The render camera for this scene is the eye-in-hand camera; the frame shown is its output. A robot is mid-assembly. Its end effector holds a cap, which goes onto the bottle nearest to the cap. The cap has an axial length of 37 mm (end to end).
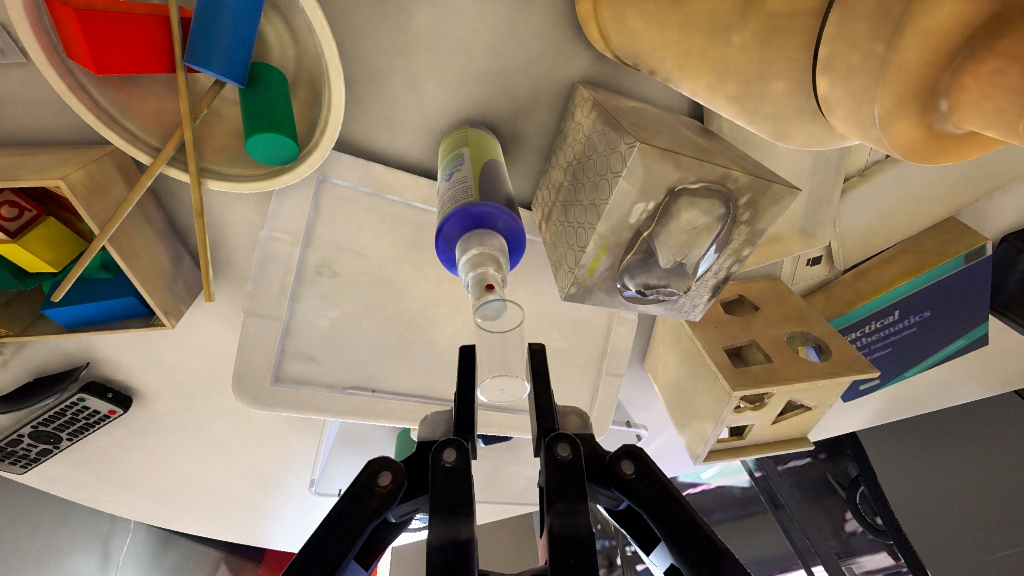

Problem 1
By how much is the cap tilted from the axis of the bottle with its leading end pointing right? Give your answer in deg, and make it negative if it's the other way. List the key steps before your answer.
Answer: Leading end at [499, 316]
30 mm back along its center line: [502, 375]
If it were straight, that would be at [507, 370]
The difference has a component of 5.2 px left
At about 2.59 px/mm, that's 5.2 / 2.59 = 2.0 mm
Its tail end leans asin(2.0 / 30) = 4° that way, so its leading end points right
=> +4
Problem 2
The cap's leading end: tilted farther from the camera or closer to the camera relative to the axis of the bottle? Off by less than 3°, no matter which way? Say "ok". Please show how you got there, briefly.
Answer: Leading end at [499, 316]
30 mm back along its center line: [502, 375]
If it were straight, that would be at [507, 370]
The difference has a component of 4.5 px farther from the camera
At about 1.63 px/mm, that's 4.5 / 1.63 = 2.8 mm
Its tail end leans asin(2.8 / 30) = 5° that way, so its leading end points closer to the camera
=> closer
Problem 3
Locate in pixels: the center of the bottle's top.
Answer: [489, 310]
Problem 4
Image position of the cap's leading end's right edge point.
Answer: [525, 314]
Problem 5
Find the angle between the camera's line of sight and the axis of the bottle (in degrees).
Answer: 43
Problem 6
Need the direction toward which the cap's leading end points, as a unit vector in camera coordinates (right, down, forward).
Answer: [-0.07, -0.71, 0.71]
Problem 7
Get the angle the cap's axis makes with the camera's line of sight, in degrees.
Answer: 49
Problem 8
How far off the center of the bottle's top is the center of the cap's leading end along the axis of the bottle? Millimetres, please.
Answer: 3.9 mm
